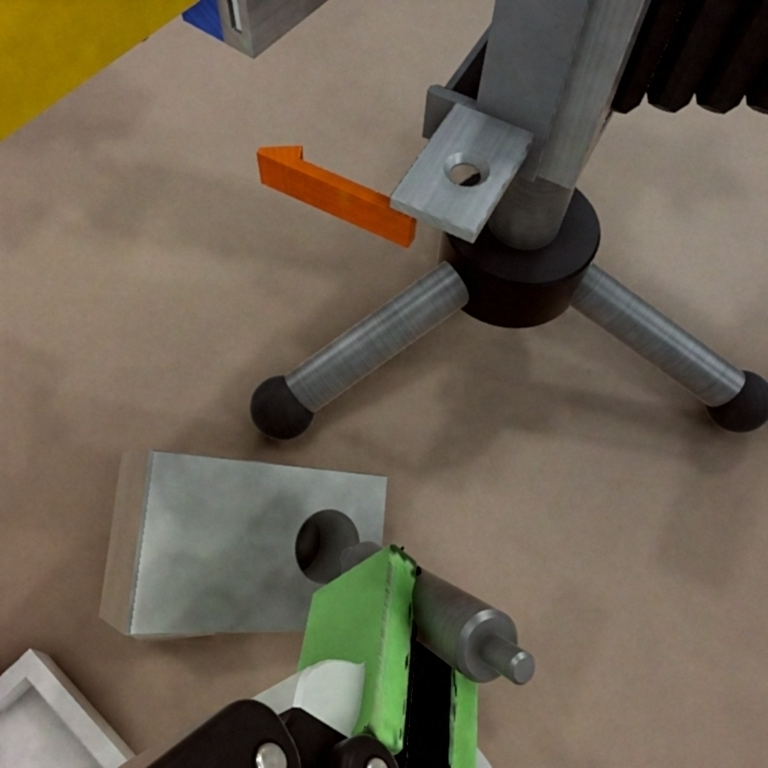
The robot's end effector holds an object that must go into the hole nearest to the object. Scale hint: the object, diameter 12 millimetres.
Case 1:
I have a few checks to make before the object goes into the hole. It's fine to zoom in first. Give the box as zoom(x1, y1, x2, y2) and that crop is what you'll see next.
zoom(240, 380, 490, 630)
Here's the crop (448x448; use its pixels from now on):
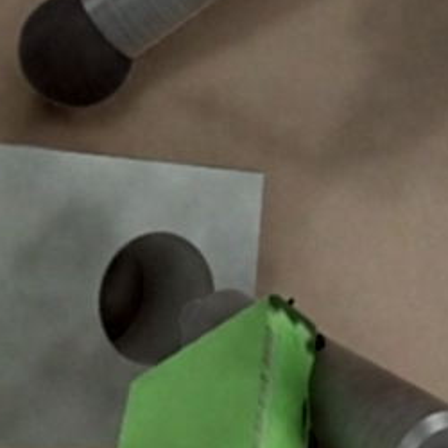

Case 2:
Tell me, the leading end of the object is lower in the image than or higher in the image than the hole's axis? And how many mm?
Lower, 1.6 mm

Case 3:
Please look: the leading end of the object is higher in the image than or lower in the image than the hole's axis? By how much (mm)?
Lower, 1.6 mm

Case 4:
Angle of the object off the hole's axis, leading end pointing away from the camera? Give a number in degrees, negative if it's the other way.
6

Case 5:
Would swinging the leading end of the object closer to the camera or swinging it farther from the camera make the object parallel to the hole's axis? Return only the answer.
Closer

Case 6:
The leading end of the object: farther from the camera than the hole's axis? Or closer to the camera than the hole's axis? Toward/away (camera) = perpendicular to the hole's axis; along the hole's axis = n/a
Farther

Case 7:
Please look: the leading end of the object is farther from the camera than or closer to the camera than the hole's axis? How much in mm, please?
Farther, 2.3 mm

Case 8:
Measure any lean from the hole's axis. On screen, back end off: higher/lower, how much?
Lower, 10°
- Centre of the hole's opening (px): (158,298)
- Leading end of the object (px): (195,317)
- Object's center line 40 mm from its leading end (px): (342,411)
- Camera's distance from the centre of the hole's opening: 18.0 cm
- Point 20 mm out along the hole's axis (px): (236,310)
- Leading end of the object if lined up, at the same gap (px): (182,302)
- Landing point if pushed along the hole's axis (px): (170,312)
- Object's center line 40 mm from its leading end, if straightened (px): (384,349)
